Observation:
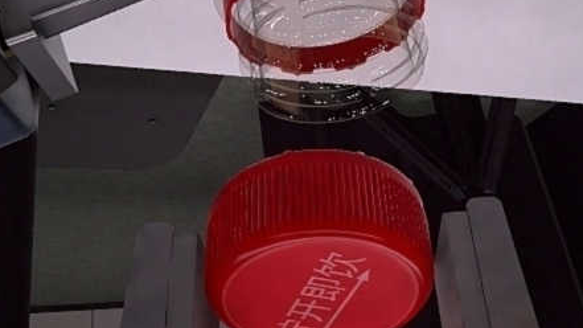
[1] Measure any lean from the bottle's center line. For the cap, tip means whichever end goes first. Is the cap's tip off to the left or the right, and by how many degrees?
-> The right, 4°
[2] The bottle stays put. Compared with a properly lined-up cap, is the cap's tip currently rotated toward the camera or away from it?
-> The tip is rotated 19° away from the camera.
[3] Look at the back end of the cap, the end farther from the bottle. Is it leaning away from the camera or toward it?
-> Toward it
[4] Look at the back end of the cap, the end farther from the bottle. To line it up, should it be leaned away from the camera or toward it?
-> Away
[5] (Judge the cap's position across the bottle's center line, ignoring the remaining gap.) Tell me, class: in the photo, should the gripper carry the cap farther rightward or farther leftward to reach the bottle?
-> It should carry it farther rightward.
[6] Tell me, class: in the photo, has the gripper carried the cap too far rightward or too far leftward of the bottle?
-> It has carried it too far leftward.
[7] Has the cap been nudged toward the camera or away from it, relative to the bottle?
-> Away from it
